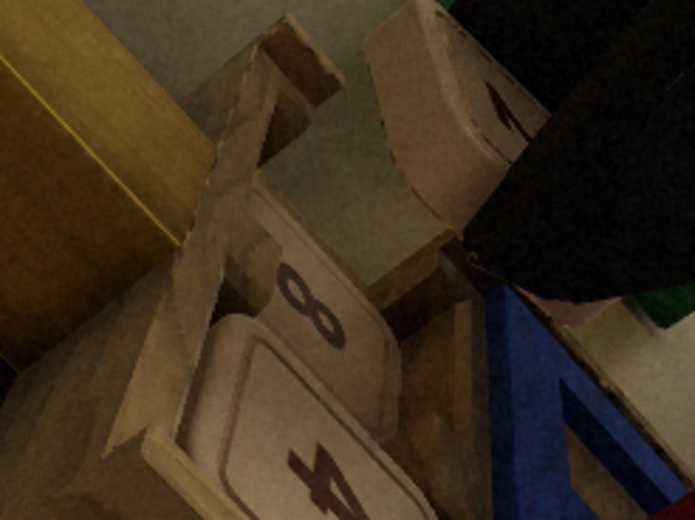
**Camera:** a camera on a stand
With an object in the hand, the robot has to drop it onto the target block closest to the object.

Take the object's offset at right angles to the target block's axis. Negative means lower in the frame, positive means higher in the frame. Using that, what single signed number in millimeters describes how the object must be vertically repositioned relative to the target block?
-1 mm

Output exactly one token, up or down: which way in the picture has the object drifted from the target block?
up

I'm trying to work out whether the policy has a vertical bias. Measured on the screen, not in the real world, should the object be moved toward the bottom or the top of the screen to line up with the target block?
Bottom

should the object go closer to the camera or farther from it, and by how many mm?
closer to the camera, 2 mm

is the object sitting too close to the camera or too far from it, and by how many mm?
too far from the camera, 2 mm

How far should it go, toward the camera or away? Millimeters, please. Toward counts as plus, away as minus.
+2 mm
